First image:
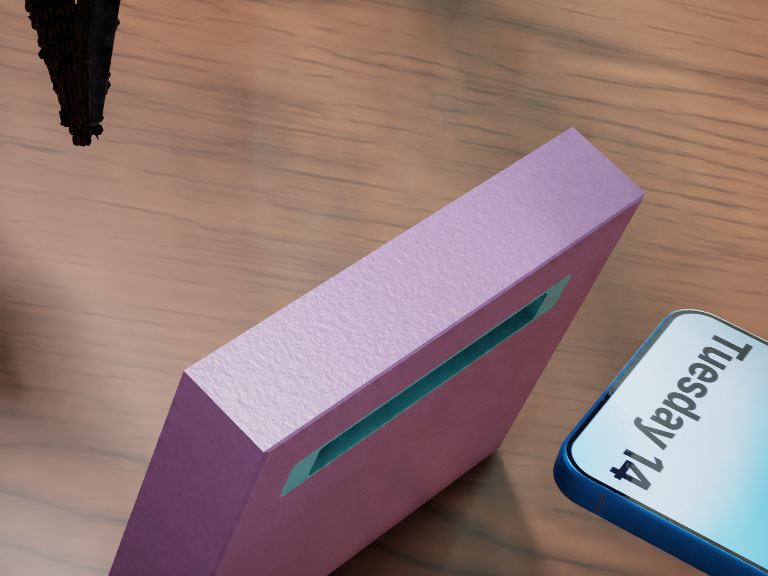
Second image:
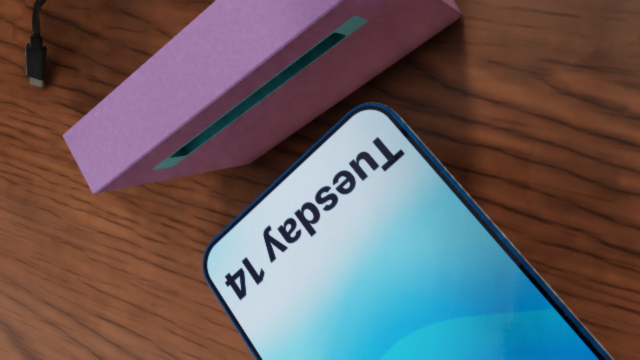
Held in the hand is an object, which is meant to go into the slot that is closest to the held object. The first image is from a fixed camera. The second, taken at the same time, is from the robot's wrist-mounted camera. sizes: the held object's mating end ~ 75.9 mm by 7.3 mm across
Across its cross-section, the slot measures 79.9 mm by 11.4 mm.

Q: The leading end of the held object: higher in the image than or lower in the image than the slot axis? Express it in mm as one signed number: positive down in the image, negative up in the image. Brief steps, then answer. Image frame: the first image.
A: Leading end at (612, 385), slot at (433, 380)
Gap along the axis ≈ 34.0 mm
Pushed straight in, it lands at (503, 281)
Its miss has a component of 119.9 px up in the image
Scale that way ≈ 4.4 px/mm
Offset = 119.9 / 4.4 = 27.2 mm
=> -27.2
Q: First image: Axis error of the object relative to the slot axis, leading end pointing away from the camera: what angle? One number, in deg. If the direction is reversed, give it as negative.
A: 0
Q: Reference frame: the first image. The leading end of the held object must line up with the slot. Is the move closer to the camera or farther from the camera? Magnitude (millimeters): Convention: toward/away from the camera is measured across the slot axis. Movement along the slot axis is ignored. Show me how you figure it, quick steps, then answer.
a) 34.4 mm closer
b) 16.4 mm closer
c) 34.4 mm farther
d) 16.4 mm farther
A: The first image: leading end at (612, 385), slot at (433, 380)
The second image: leading end at (282, 178), slot at (252, 100)
Let g be the gap along the axis, d the offset away from the first image's camera, and s the offset downward in the first image
s ≈ -27.3 mm
In the first image it looks 28.9 mm out along the axis: 0.97 g + 0.24 d + 0.01 s = 28.9
In the second image it looks -3.7 mm across the axis (right is positive): 0.91 d - 0.41 s = -3.7
Solving: g = 34.1 mm, d = -16.4 mm
=> d
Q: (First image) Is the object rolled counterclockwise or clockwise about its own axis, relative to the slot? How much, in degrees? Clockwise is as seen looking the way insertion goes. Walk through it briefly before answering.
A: Across its leading end, its midline runs from (607, 397) to (617, 372)
Matched to the slot, that would run from (609, 396) to (616, 373)
So it's rolled about 9° clockwise
=> 9° clockwise
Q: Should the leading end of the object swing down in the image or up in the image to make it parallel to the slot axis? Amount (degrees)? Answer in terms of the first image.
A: 16° up
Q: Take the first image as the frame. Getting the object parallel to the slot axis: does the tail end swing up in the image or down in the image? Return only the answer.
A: Down
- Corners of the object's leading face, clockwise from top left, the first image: (673, 305), (664, 329), (545, 473), (554, 447)
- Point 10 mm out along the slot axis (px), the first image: (463, 409)
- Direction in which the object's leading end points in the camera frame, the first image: [-0.85, -0.44, 0.27]
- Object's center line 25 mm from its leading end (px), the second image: (331, 243)
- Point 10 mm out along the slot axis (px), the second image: (266, 123)
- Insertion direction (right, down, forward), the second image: [-0.49, -0.86, 0.10]
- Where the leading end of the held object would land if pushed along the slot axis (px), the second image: (228, 81)
